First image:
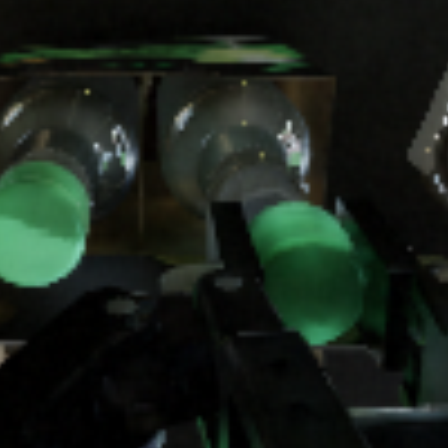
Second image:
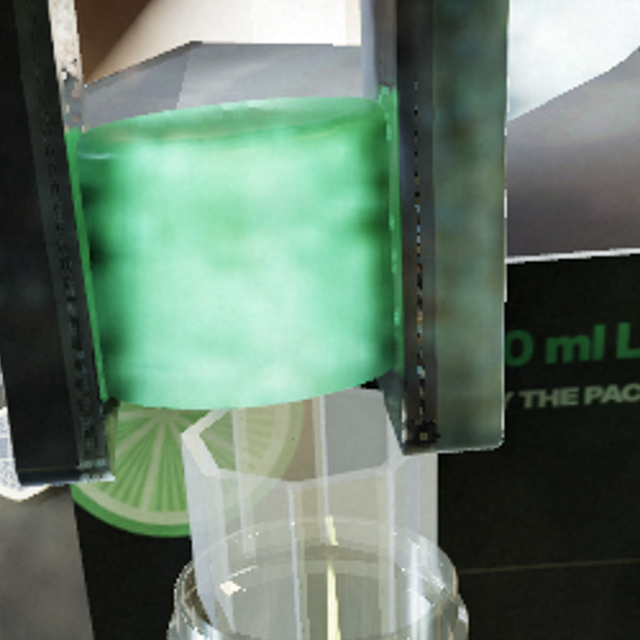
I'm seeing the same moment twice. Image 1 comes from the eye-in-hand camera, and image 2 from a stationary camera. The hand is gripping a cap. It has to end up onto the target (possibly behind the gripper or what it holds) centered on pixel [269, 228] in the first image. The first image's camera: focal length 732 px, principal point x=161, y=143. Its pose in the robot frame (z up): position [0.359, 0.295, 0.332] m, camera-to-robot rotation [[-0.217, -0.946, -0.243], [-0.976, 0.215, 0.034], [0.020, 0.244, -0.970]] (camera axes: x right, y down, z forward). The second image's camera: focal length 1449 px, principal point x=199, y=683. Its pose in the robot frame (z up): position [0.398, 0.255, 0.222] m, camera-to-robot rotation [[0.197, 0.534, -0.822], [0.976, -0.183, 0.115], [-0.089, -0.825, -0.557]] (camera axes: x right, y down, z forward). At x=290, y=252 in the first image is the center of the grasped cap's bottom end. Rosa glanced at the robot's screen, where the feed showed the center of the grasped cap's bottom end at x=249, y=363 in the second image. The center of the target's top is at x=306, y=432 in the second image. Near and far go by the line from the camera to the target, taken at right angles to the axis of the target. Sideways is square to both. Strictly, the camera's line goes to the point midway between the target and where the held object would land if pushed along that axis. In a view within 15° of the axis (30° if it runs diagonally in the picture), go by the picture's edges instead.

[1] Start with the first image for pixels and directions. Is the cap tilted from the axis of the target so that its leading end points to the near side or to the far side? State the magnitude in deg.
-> 7 degrees to the near side
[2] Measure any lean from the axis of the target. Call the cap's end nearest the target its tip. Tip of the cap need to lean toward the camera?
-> No
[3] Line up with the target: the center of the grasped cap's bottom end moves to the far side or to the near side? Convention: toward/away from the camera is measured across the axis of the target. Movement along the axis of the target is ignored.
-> near side
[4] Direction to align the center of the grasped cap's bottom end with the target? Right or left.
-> left
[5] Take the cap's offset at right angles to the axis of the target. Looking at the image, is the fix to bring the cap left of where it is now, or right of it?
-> The fix is to bring it left.
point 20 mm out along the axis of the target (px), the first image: x=285, y=263
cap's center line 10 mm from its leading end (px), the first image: x=300, y=275
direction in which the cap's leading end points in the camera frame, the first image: [-0.04, -0.36, 0.93]
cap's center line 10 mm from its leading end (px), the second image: x=238, y=236
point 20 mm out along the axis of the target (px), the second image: x=293, y=176
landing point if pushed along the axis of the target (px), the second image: x=253, y=416
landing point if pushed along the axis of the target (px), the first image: x=286, y=244
